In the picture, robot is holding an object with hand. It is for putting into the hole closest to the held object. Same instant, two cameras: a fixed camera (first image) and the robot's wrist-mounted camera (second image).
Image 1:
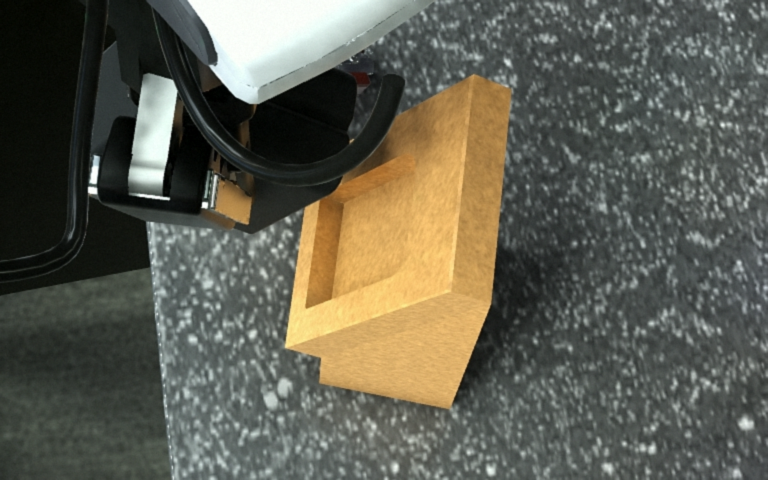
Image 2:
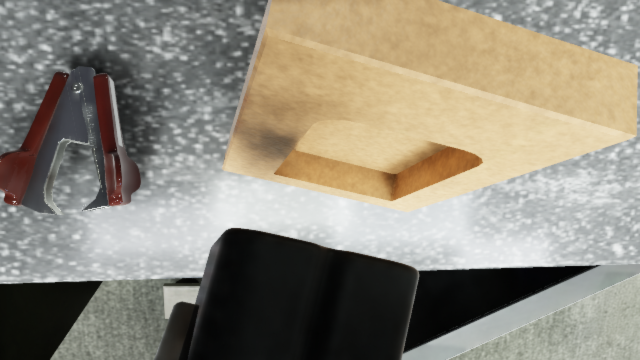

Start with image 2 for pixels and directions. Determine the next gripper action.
Move the object 13.4 mm right and 12.7 mm to the far side. Then slide it straight in.
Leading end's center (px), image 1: [306, 155]
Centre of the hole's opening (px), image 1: [359, 231]
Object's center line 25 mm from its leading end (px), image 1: [239, 131]
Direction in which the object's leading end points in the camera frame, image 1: [0.84, 0.29, 0.45]
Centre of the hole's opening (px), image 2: [365, 167]
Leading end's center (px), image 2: [300, 252]
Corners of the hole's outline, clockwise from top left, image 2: [321, 112], [496, 158], [391, 201], [273, 174]
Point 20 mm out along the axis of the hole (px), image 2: [354, 235]
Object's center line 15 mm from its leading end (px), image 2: [288, 313]
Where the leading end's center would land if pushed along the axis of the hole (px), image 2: [319, 146]
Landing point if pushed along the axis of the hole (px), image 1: [378, 180]
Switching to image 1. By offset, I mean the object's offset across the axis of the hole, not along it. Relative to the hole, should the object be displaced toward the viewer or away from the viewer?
Away from the viewer
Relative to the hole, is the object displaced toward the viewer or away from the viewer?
Toward the viewer
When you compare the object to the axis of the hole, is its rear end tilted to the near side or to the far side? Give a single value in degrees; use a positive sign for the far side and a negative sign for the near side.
1
